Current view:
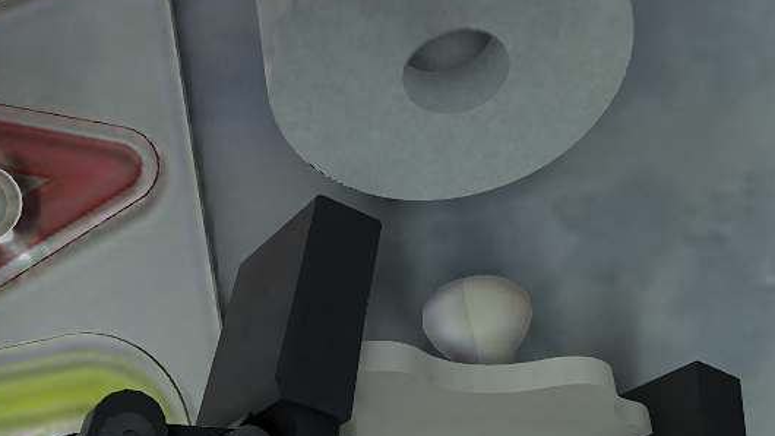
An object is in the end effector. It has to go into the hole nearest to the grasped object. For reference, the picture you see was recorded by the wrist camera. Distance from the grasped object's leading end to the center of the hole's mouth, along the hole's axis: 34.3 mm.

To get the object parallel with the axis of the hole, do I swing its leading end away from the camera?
Yes
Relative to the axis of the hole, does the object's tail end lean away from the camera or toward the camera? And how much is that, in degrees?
Away, 11.1 degrees
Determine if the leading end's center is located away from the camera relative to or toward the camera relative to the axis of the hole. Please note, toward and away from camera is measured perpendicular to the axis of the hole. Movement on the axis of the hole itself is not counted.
Away
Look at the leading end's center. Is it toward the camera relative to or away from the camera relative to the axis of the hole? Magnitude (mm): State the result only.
Away, 2.0 mm
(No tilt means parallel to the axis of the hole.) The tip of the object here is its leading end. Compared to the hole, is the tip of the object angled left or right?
Right.
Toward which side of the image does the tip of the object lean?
Right
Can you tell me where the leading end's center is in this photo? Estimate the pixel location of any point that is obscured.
[473, 287]
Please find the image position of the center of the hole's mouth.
[456, 72]
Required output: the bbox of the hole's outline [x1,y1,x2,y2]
[401, 28, 510, 113]
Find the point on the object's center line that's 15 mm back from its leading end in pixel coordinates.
[491, 413]
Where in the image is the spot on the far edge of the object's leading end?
[480, 306]
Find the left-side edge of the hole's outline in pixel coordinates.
[403, 88]
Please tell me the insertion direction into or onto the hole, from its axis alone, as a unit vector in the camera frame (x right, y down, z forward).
[-0.22, -0.68, 0.70]
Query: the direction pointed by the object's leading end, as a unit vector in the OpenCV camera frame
[-0.13, -0.82, 0.55]
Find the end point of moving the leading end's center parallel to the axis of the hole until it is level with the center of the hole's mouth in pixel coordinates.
[419, 94]
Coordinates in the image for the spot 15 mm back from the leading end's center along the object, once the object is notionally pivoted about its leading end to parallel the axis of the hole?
[503, 397]
